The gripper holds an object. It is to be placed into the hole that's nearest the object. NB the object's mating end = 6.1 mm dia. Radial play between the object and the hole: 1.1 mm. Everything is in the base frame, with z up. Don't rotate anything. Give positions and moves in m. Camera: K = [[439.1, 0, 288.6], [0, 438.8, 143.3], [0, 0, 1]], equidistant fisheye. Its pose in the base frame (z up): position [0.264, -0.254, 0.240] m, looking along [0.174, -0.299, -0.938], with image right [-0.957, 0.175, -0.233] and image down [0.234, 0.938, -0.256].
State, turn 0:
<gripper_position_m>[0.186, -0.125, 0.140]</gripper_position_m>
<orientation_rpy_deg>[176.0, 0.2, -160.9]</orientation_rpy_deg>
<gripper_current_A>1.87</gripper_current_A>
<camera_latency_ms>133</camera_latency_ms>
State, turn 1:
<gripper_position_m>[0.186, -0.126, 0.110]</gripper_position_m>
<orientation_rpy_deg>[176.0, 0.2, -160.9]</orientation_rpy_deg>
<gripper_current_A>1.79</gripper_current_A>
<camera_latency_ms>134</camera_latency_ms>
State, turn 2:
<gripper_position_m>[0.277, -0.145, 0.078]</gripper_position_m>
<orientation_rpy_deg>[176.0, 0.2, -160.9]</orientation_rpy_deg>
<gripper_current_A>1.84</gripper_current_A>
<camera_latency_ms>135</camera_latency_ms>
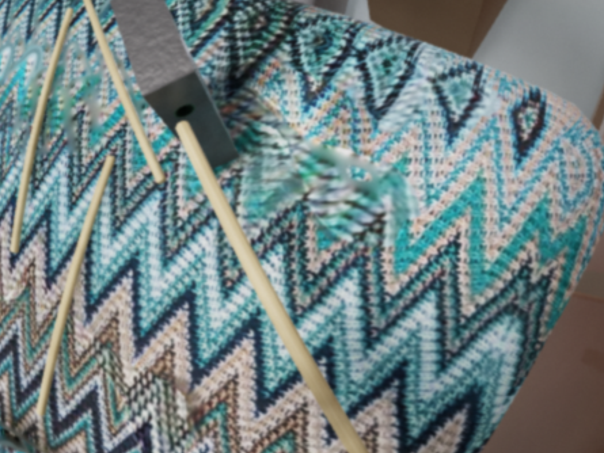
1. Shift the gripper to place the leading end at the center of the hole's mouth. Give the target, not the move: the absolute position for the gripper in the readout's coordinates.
[0.276, -0.152, 0.075]
